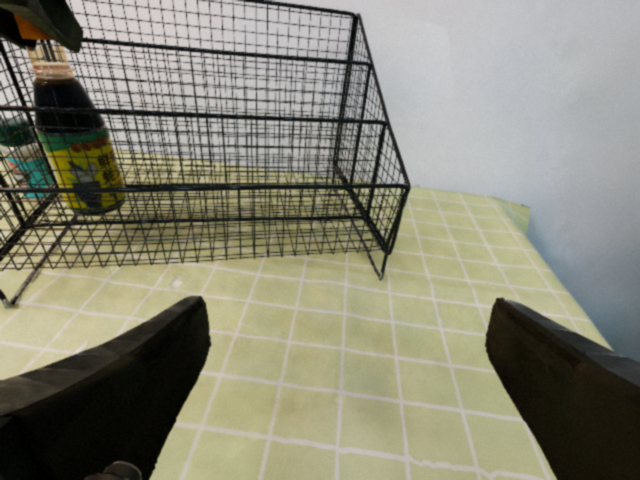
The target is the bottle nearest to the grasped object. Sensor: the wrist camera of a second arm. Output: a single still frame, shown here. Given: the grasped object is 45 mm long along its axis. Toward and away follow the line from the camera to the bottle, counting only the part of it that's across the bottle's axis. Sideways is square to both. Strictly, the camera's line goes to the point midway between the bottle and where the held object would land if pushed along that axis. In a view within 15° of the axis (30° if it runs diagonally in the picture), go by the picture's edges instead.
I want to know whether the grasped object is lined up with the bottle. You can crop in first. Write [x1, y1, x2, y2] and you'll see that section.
[0, 0, 100, 100]
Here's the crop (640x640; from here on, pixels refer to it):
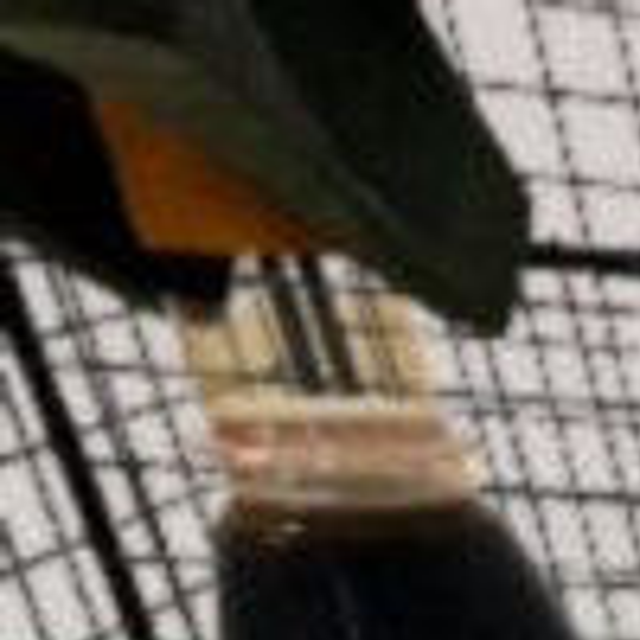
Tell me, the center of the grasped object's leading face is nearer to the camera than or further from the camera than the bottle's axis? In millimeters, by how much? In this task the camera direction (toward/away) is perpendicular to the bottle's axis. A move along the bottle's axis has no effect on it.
Can't tell exactly from this view: probably between 17.0 mm nearer and 1.0 mm further. I'd look again from closer, or from another side.
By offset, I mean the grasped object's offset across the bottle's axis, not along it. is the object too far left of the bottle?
no
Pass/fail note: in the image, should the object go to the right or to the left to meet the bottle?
To the left
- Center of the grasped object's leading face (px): (298, 245)
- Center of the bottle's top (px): (327, 414)
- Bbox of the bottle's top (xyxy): [203, 396, 445, 432]
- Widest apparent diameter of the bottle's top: 242 px
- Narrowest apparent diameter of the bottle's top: 37 px
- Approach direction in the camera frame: [-0.10, 0.80, 0.59]
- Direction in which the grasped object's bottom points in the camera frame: [-0.05, 0.82, 0.57]
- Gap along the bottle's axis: 19.9 mm
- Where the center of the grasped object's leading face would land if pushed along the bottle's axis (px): (357, 421)
